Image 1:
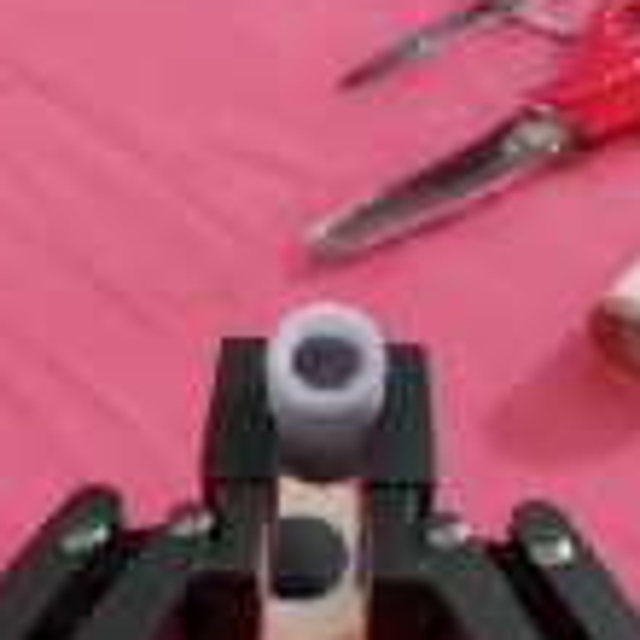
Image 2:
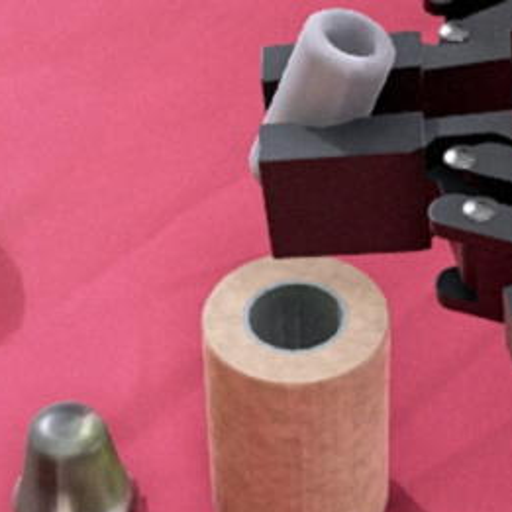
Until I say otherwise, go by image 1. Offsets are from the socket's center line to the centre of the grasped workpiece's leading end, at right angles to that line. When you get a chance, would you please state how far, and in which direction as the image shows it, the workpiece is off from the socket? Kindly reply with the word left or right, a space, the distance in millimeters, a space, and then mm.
right 2.5 mm

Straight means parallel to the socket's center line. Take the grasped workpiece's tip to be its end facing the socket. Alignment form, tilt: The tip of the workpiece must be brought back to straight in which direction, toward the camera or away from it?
The tip must be brought back 19.4° toward the camera.
